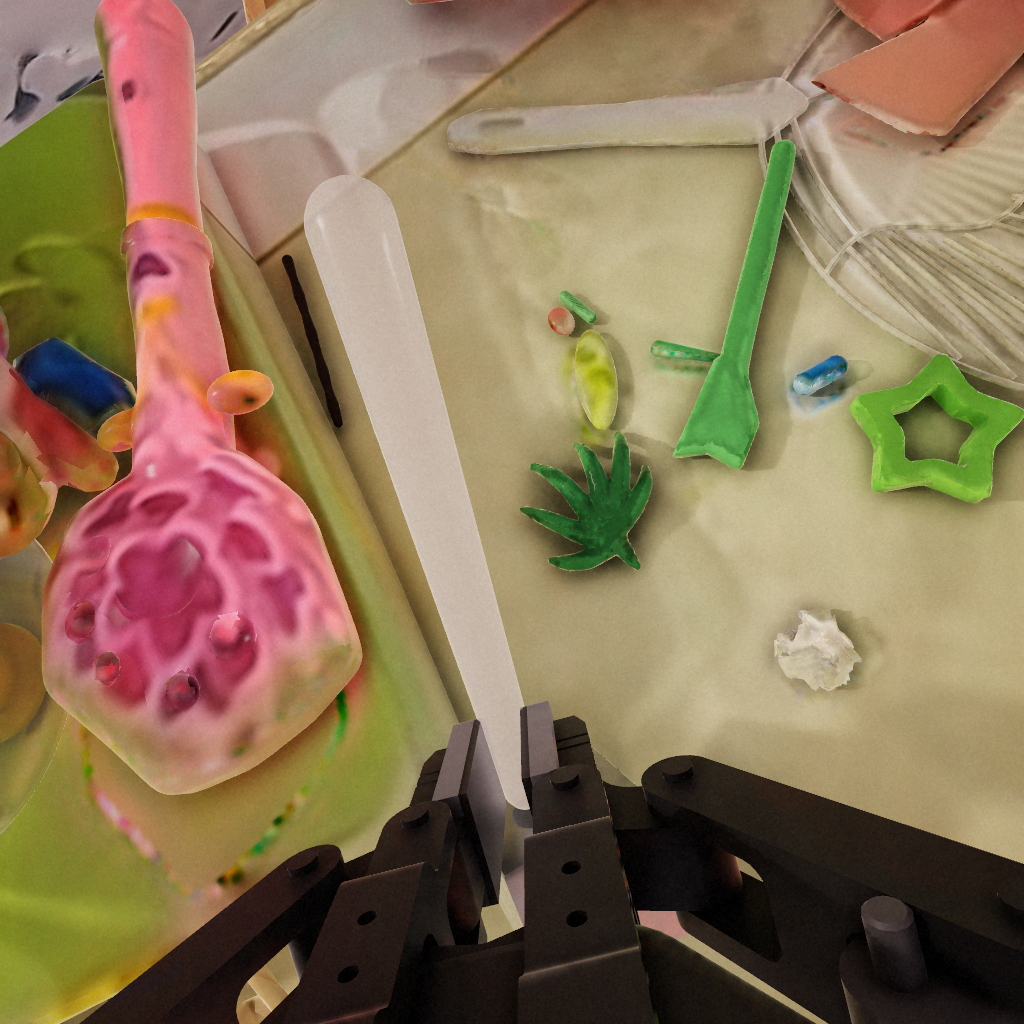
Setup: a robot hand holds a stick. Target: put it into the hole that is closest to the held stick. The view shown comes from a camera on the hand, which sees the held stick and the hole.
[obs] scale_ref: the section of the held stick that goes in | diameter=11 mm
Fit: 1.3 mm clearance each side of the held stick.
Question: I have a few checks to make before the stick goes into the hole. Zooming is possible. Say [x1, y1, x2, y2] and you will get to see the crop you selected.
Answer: [430, 660, 640, 870]
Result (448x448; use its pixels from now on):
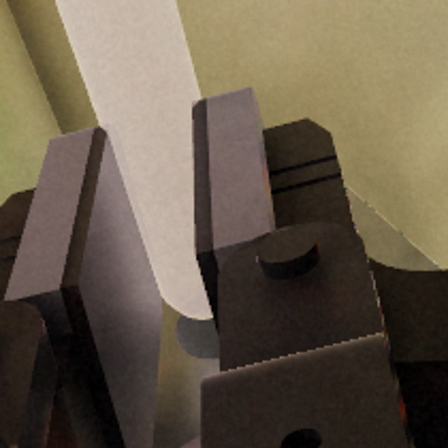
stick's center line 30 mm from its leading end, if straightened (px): (122, 73)

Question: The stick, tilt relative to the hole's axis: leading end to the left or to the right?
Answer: left

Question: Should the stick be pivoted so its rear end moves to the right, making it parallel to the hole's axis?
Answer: no
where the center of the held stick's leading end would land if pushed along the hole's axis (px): (219, 324)
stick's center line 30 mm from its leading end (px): (137, 63)
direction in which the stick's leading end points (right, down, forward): [0.28, 0.95, 0.15]

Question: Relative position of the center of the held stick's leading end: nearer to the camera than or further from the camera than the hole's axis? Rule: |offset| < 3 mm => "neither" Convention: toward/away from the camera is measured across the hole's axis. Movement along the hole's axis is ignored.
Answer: neither
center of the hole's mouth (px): (232, 315)
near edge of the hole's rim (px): (247, 351)
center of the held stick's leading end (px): (213, 308)
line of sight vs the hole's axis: 56°
